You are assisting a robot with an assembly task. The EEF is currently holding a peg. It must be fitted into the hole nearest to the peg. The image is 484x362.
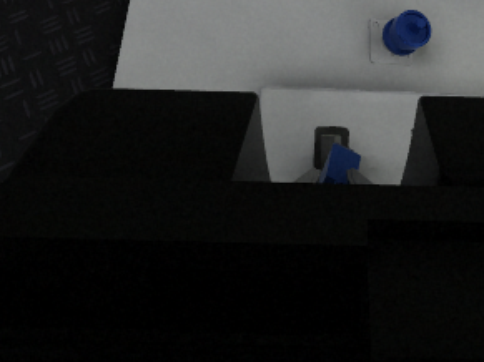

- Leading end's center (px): (333, 173)
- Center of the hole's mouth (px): (331, 165)
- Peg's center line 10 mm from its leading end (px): (333, 182)
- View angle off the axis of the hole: 12.8°
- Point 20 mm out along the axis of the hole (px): (346, 166)

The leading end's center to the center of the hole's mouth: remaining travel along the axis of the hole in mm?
Hard to tell from nearly end-on: roughly 0 to 9 mm. A side view would help.
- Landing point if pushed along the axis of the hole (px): (331, 173)
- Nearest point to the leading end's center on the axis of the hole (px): (333, 165)

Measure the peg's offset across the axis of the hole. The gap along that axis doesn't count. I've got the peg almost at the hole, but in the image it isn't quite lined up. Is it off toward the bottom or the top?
bottom

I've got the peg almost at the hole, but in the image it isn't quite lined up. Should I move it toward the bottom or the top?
top

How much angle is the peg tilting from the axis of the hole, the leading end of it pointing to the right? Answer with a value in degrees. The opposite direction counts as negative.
12.6

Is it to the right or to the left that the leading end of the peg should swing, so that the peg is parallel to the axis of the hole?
Left

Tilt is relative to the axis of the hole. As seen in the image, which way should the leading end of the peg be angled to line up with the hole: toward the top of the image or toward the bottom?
bottom

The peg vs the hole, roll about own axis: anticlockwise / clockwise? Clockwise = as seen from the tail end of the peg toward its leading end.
Clockwise

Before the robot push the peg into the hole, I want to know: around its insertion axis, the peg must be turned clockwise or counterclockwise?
Counterclockwise
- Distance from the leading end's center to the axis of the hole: 2 mm
